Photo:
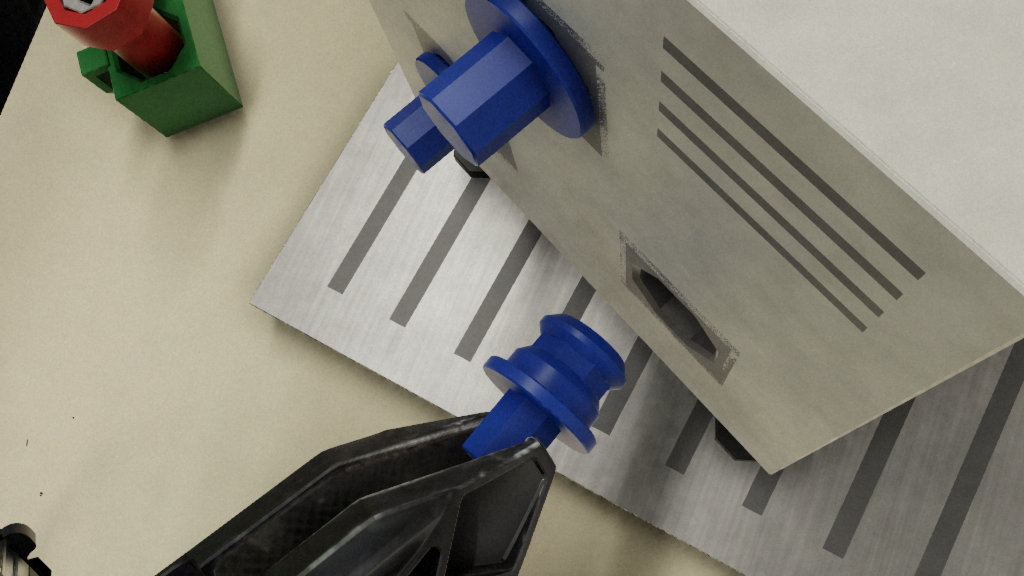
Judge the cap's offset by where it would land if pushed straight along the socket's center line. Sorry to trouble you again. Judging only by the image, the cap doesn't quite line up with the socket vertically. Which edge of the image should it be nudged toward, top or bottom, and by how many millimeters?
Bottom, 5.7 mm
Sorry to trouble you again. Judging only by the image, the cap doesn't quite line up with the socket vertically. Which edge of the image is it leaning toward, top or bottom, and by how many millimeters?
Top, 5.7 mm
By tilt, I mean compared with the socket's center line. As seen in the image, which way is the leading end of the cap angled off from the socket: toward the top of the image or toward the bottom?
top
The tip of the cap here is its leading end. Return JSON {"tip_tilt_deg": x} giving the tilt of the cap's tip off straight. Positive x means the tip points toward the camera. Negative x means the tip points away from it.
{"tip_tilt_deg": -6}
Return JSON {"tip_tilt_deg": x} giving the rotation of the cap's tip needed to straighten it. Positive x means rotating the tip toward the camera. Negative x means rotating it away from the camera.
{"tip_tilt_deg": 6}
